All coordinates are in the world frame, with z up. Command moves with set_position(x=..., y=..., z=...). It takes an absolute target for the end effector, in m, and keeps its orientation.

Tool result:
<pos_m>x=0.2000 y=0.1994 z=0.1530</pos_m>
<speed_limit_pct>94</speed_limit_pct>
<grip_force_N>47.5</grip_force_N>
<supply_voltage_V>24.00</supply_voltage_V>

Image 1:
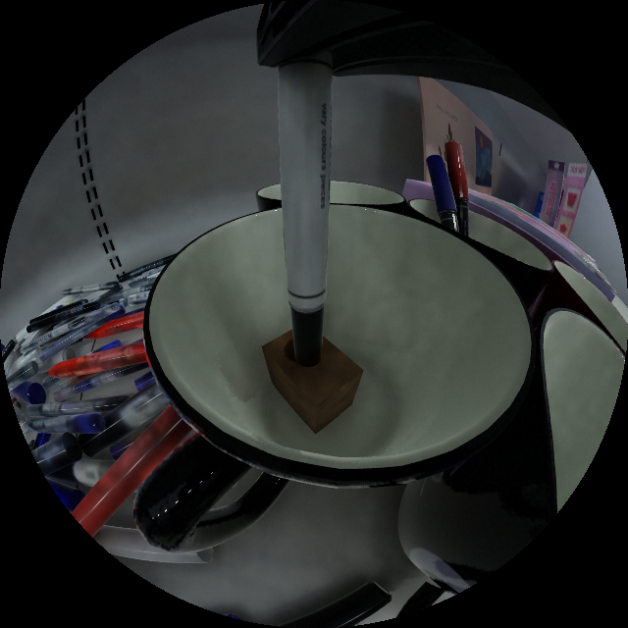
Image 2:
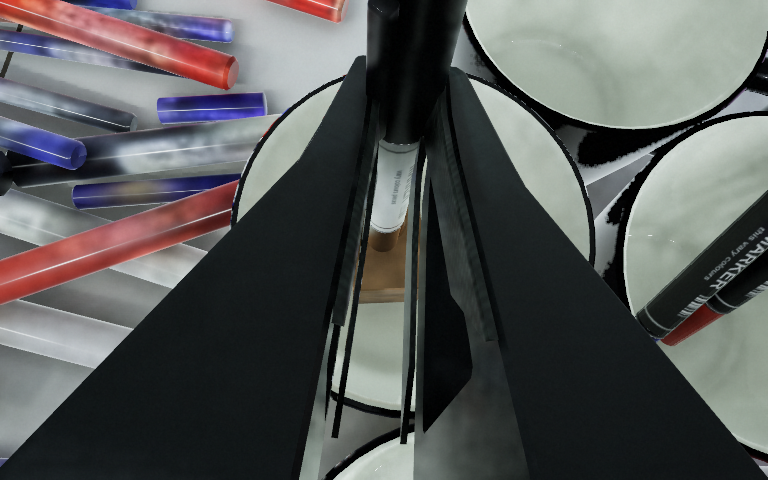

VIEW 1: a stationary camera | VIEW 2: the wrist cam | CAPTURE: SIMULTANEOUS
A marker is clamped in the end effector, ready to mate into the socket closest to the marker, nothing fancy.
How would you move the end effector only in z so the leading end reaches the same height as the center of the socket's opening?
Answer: set_position(x=0.2000, y=0.1994, z=0.1503)
